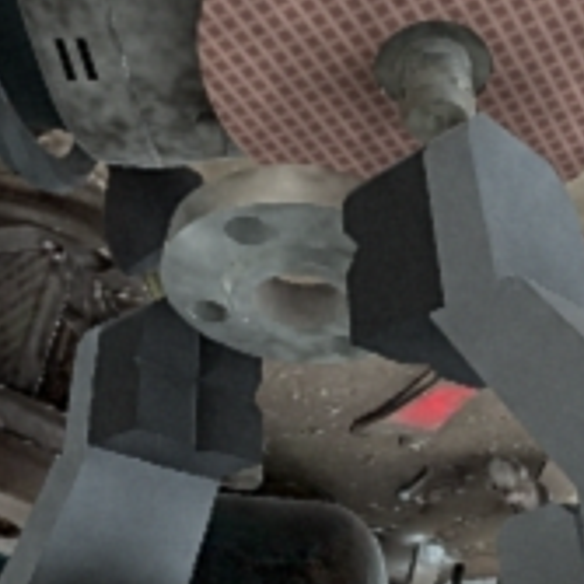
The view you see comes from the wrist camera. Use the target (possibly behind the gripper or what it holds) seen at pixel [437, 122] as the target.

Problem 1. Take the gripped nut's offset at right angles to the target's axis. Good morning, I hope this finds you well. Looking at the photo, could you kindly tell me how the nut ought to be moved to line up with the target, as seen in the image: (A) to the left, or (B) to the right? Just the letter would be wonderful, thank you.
B
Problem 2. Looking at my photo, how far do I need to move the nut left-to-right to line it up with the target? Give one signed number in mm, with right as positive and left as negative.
+15.3 mm
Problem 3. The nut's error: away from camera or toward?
Away from the camera.
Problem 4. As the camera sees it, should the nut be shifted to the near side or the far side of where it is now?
the near side
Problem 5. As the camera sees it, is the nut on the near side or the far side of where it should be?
the far side
